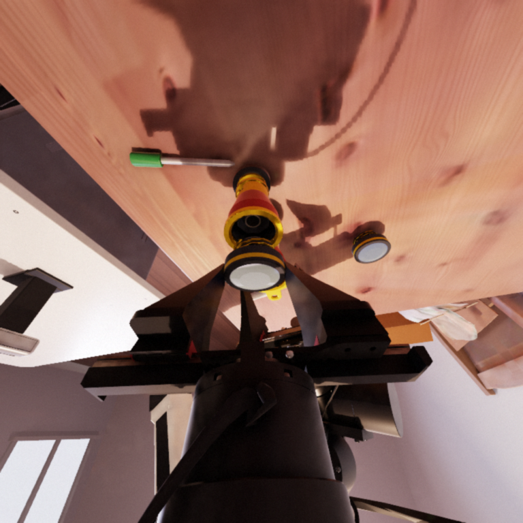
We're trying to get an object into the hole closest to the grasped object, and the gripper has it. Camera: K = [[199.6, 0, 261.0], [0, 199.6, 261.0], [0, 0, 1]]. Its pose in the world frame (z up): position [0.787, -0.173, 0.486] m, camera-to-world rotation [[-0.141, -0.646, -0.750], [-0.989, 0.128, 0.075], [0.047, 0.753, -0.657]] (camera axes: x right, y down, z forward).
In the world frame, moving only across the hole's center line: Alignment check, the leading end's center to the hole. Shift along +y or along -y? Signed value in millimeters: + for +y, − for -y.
-1.6
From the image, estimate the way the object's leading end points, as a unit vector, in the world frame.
[0.09, -0.02, -1.00]
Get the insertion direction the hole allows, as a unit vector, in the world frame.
[0.00, 0.00, -1.00]
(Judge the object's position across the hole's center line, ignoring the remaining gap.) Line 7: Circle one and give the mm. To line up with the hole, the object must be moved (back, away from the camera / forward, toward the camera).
Forward, toward the camera, 11.5 mm
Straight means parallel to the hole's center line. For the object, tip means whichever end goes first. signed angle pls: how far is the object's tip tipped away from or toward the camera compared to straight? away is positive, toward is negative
-5°
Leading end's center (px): [254, 246]
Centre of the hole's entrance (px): [253, 234]
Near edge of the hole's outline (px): [253, 214]
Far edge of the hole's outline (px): [254, 251]
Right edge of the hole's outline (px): [277, 234]
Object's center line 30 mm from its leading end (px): [254, 273]
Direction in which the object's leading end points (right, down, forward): [-0.04, -0.81, 0.58]
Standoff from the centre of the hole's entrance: 3.2 mm
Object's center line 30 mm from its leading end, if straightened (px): [254, 271]
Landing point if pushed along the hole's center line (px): [254, 243]
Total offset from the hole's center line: 11.5 mm
